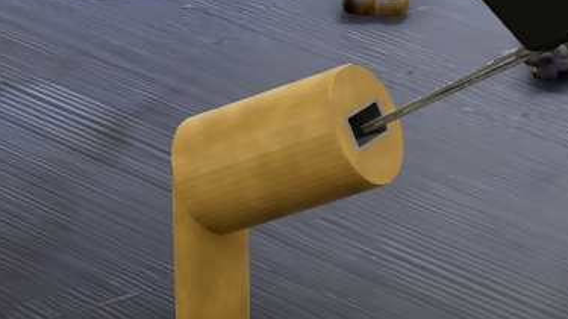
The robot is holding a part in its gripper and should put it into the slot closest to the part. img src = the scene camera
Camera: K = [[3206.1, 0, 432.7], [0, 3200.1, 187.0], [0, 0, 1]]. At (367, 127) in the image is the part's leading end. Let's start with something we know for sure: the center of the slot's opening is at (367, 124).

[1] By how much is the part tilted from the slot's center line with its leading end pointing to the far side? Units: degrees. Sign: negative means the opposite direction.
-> 1

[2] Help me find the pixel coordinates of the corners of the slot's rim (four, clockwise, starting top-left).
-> (347, 119), (375, 101), (387, 129), (359, 147)

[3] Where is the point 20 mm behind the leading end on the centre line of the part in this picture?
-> (438, 94)

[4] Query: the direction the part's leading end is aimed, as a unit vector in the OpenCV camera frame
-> [-0.78, 0.36, 0.51]

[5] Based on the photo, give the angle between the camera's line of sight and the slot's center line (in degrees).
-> 59 degrees

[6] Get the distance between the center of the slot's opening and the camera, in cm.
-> 71.1 cm

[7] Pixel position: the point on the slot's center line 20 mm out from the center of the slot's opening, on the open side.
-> (442, 100)

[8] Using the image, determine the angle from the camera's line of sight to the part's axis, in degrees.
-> 58 degrees

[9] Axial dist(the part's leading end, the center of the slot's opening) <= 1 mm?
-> yes

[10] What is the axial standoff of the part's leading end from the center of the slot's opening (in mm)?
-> 1 mm

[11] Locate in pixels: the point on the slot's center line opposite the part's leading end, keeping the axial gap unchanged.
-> (369, 123)

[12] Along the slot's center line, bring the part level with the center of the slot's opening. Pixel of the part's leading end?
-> (365, 128)

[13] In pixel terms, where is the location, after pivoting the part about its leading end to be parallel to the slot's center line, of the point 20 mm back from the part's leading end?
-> (442, 103)
